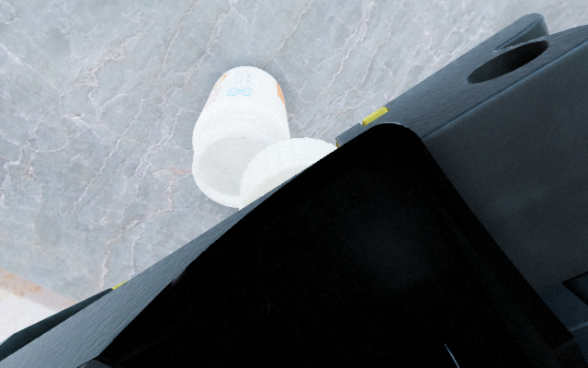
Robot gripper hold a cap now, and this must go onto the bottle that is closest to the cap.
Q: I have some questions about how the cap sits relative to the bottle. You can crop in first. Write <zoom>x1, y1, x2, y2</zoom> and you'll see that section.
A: <zoom>130, 10, 430, 310</zoom>
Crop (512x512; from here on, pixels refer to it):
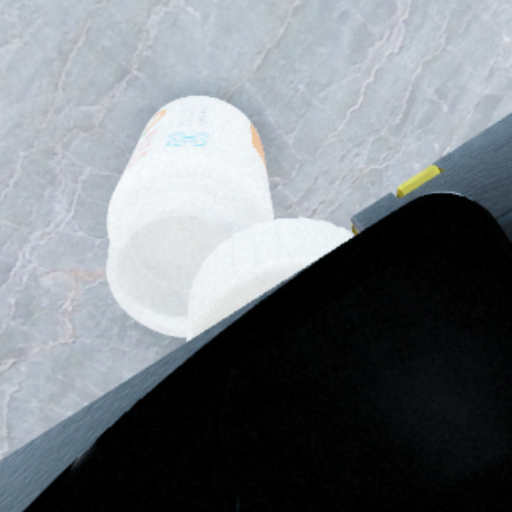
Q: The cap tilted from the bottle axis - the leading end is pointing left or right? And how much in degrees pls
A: Left, 1 degree
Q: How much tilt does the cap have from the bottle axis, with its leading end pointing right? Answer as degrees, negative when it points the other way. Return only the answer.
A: -1
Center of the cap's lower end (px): [289, 306]
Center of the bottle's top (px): [186, 279]
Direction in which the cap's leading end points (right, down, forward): [-0.10, -0.58, 0.81]
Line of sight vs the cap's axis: 38 degrees
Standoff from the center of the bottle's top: 12.7 mm
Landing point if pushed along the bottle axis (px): [283, 274]
